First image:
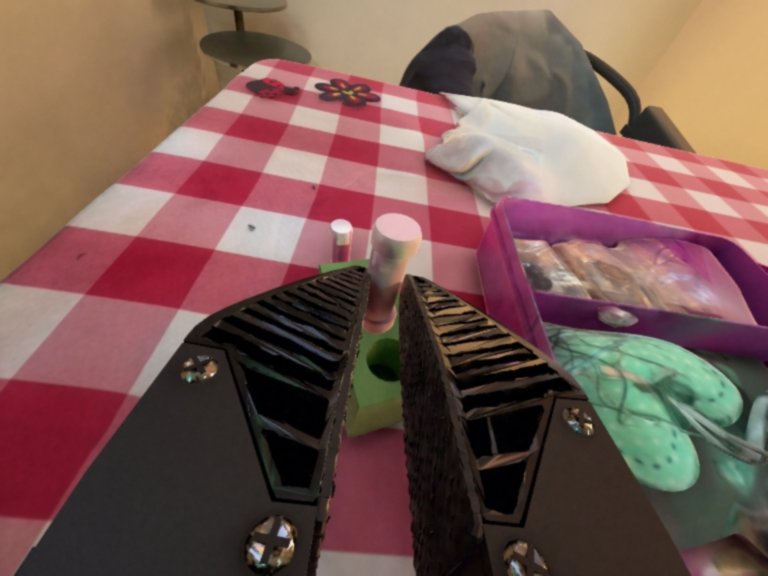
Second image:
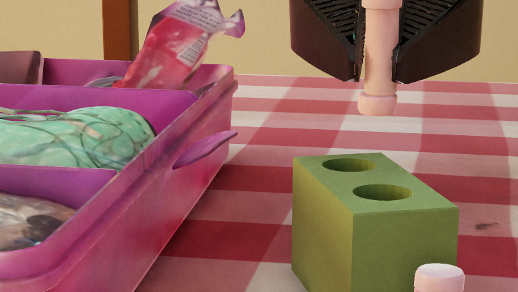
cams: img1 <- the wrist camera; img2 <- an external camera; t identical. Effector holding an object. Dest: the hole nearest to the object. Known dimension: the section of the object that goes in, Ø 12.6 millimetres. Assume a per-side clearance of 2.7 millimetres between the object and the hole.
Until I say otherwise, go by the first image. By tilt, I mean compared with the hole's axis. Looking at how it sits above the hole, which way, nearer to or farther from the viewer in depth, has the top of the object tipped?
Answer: Away from the viewer
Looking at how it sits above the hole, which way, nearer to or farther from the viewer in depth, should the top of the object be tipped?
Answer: Toward the viewer
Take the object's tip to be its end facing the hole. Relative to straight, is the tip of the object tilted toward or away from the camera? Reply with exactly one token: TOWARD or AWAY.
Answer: TOWARD
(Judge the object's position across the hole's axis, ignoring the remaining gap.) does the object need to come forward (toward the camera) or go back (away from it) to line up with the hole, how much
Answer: forward, 1.7 mm
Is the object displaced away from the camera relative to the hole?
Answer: Yes
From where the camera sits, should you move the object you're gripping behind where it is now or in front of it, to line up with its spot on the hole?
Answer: In front
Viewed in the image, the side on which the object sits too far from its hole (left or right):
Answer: Left
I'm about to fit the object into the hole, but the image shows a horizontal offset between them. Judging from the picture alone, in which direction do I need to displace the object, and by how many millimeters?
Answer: Right, 9.5 mm.
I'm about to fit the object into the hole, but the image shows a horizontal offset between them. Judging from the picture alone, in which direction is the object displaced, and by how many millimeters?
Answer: Left, 9.5 mm.
